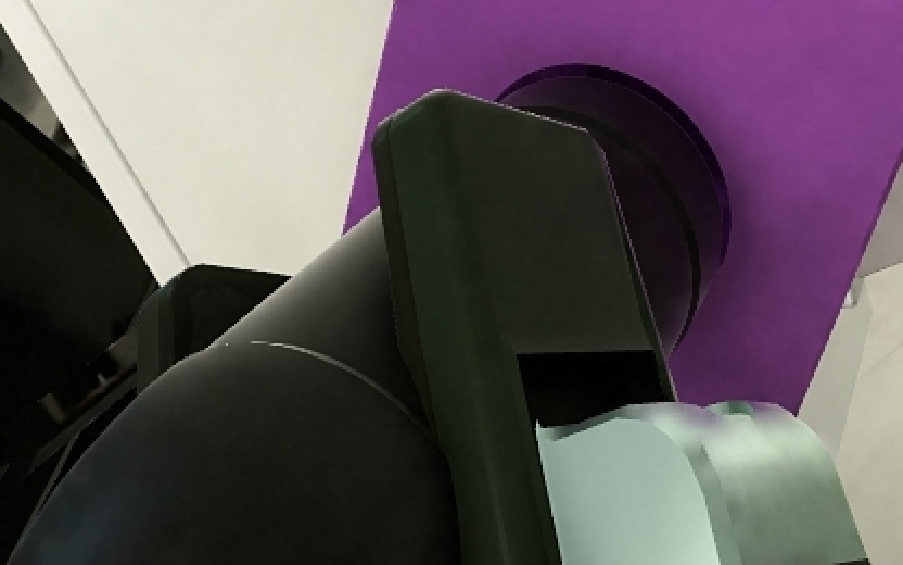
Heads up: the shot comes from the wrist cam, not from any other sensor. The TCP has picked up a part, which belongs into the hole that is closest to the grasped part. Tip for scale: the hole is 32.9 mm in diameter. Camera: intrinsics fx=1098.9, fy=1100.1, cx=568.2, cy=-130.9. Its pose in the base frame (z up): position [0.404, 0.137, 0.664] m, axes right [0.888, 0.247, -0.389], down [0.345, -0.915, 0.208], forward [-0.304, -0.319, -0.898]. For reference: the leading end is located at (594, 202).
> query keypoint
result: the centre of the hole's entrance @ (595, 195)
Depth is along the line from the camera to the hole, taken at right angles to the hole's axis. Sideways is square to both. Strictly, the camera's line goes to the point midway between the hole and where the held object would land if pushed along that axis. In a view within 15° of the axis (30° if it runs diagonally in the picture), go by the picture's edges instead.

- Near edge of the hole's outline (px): (670, 99)
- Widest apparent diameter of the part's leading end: 275 px
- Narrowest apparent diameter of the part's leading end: 230 px
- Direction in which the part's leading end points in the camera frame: [0.37, -0.15, 0.92]
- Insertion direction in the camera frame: [0.39, -0.21, 0.90]
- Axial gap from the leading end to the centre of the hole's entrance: 0.0010 m
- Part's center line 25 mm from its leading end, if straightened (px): (498, 326)
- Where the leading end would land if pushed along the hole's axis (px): (597, 198)
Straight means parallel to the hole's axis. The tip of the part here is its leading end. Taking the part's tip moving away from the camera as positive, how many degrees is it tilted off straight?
3°
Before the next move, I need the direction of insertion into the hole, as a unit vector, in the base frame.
[0.00, 0.00, -1.00]
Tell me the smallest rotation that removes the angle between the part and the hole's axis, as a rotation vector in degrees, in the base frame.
[3, 0, 0]
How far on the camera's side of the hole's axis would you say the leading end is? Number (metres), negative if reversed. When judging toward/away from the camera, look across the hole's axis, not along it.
-0.0001
